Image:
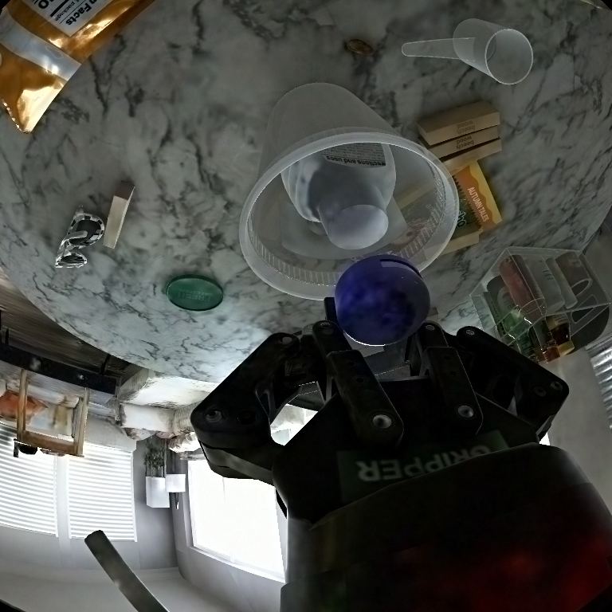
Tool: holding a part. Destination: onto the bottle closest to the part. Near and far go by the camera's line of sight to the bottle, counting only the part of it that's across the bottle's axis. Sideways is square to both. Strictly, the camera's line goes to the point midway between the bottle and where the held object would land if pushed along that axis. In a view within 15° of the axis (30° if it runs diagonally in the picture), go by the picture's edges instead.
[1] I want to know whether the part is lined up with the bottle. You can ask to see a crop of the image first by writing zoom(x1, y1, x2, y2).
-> zoom(260, 170, 460, 370)
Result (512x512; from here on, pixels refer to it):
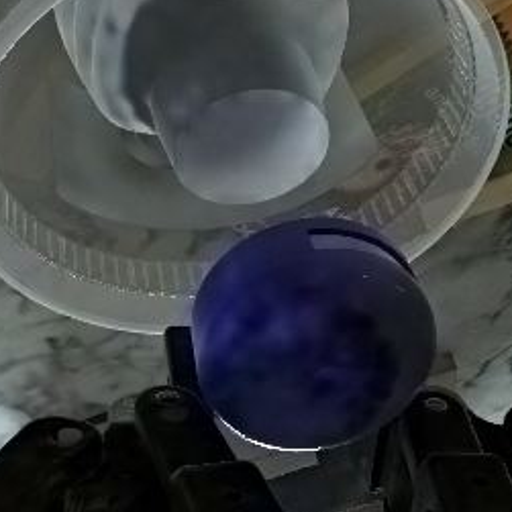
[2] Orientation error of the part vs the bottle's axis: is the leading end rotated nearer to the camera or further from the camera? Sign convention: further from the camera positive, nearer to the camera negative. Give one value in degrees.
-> 19.0
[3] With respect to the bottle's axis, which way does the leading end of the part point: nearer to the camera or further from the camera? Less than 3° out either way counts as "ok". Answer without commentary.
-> further
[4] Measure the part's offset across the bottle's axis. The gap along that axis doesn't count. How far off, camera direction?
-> 9.0 mm too far from the camera.
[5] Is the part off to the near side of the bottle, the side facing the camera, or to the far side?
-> far
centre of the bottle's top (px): [252, 151]
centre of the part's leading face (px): [305, 316]
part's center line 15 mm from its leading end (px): [324, 374]
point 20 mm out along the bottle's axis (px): [277, 231]
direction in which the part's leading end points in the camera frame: [-0.01, -0.65, 0.76]
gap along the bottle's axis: 32.4 mm
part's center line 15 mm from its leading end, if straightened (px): [326, 392]
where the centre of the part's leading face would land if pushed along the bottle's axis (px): [264, 180]
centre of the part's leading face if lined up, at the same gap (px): [294, 289]
